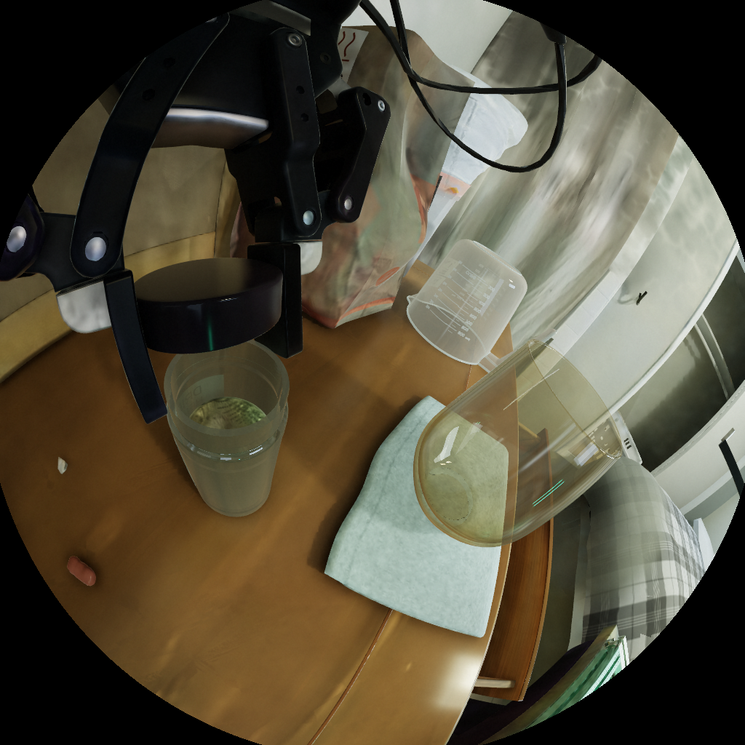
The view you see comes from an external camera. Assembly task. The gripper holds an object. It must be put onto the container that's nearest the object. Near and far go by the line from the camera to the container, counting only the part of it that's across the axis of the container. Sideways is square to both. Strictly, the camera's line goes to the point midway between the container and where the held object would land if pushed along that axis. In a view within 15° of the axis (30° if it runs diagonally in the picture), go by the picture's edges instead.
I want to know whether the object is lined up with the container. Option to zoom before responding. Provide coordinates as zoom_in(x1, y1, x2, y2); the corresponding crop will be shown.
zoom_in(30, 190, 360, 520)
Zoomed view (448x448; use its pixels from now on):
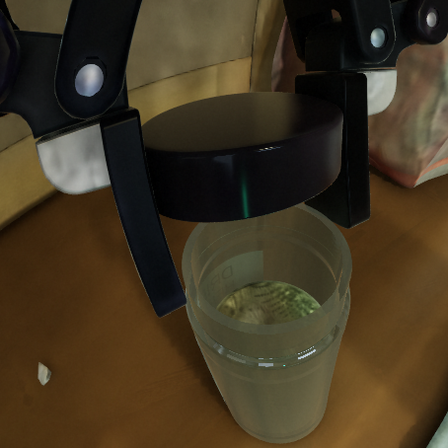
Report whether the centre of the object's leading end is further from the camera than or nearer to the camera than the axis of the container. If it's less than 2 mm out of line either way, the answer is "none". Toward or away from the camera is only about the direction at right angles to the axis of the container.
Further
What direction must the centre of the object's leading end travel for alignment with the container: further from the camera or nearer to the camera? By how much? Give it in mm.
Nearer, 13 mm
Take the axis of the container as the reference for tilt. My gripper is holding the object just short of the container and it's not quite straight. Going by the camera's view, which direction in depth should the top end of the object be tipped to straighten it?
Toward the camera
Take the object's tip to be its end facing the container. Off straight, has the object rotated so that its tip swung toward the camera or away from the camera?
Toward the camera
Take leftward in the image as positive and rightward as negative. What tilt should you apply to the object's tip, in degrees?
6°
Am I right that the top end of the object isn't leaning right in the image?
Yes
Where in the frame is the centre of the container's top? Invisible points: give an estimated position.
(266, 255)
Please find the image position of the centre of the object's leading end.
(241, 168)
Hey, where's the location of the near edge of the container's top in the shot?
(275, 334)
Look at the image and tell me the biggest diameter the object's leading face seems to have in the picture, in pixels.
199 px
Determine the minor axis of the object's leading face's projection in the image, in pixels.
83 px
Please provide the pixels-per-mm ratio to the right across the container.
4.5
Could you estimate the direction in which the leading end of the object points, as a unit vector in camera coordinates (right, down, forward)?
[-0.19, 0.82, 0.55]
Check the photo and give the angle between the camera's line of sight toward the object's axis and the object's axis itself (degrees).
68°
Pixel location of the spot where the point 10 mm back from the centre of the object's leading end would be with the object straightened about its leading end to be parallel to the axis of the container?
(242, 127)
